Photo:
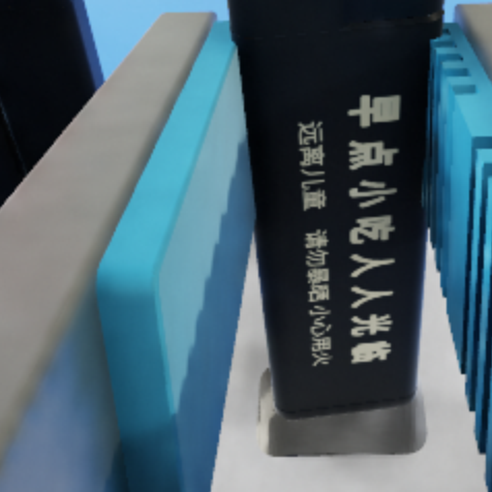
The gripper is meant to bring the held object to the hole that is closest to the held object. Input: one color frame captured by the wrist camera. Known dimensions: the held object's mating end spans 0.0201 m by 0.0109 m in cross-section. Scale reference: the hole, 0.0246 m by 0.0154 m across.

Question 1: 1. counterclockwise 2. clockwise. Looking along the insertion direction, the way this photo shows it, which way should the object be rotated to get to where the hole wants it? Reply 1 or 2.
2
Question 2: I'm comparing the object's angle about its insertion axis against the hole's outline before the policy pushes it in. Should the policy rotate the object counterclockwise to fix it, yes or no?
No.
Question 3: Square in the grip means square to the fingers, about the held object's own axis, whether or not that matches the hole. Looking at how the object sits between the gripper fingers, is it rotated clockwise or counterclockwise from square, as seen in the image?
Counterclockwise
